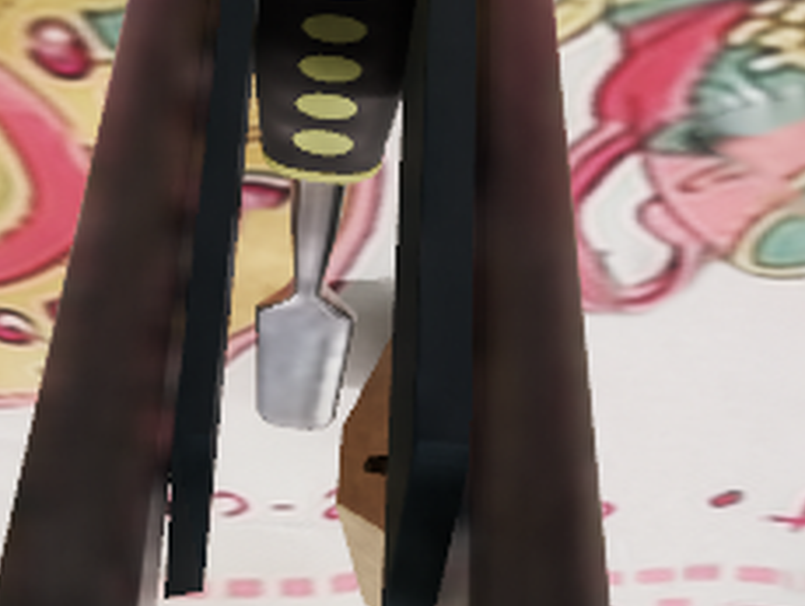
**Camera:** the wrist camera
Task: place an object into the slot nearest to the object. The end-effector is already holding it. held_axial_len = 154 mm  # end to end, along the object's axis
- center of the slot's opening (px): (407, 466)
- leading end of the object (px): (294, 428)
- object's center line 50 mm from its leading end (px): (325, 118)
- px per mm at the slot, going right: 10.5
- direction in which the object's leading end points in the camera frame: [-0.02, 0.68, 0.73]
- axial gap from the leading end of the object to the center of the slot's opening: 11.6 mm
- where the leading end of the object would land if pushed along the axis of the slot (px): (311, 485)
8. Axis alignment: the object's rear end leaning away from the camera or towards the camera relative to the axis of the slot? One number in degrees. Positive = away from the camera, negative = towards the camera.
-3
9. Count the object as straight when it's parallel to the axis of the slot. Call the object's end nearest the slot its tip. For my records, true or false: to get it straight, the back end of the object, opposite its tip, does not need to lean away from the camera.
False
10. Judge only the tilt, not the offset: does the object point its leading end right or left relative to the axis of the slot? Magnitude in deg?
left, 10°
